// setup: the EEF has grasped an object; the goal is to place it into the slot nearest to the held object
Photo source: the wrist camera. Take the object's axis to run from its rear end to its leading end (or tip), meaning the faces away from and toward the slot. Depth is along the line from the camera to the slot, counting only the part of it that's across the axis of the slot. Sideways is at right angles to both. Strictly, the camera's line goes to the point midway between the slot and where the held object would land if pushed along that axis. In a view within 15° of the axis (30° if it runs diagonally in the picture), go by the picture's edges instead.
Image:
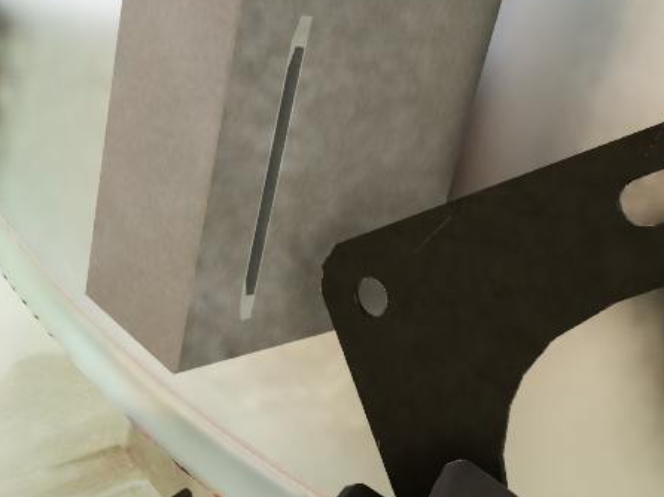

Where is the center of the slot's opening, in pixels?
(271, 177)
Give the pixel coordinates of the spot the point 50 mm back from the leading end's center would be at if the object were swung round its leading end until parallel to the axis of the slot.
(571, 421)
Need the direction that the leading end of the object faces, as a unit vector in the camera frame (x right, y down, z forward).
[-0.71, -0.44, 0.54]
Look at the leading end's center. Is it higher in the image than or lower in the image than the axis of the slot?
lower
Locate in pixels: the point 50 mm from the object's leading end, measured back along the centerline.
(576, 433)
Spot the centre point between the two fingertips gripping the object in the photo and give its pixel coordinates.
(430, 489)
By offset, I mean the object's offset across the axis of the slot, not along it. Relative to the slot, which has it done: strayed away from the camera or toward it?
away
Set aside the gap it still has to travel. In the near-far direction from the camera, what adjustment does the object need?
Move it nearer the camera.
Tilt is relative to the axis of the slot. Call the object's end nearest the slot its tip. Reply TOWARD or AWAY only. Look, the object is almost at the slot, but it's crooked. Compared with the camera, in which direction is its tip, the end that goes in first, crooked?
TOWARD
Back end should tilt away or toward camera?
toward
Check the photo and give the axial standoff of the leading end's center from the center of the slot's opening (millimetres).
12.4 mm
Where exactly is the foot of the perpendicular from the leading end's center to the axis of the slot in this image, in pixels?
(319, 204)
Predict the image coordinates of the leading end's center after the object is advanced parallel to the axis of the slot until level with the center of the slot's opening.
(277, 235)
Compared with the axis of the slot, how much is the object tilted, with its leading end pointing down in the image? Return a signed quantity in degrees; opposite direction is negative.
-1.4
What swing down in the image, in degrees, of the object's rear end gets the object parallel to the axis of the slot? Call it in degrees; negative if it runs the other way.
-1.4
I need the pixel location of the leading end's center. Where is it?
(322, 263)
